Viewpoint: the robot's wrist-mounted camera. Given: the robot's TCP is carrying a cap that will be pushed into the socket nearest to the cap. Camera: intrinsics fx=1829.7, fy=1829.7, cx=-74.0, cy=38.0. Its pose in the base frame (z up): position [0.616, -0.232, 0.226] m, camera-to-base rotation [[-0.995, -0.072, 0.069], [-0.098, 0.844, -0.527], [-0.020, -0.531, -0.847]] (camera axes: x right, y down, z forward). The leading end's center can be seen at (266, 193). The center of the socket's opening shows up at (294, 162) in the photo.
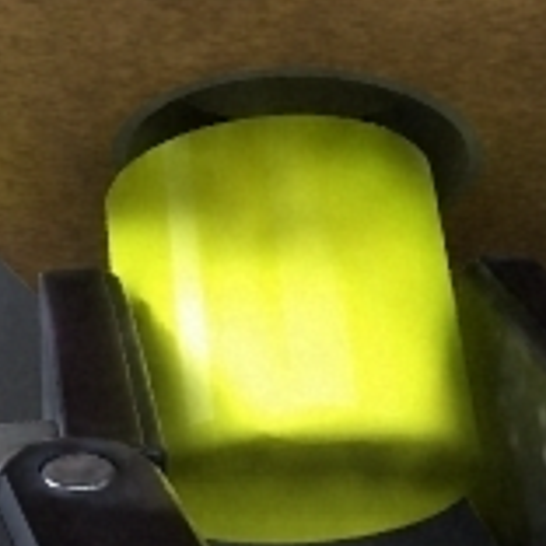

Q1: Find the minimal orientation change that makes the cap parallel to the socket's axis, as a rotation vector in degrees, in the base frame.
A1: [0, 0, -7]

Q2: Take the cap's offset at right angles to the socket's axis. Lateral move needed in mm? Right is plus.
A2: 2.6 mm

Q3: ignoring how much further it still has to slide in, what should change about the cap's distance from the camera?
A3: make it closer

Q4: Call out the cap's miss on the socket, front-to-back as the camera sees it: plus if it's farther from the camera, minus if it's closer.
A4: +2.1 mm

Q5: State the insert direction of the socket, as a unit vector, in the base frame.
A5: [0.00, -1.00, 0.00]

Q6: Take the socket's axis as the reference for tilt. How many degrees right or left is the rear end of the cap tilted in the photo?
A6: 7° right.
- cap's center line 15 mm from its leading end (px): (285, 340)
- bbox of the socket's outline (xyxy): [126, 76, 468, 237]
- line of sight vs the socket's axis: 61 degrees
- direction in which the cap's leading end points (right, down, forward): [-0.02, -0.84, 0.54]
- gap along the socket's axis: 2.3 mm
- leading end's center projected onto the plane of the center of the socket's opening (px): (266, 173)
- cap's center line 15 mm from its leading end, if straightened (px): (266, 340)
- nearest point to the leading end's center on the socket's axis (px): (294, 183)
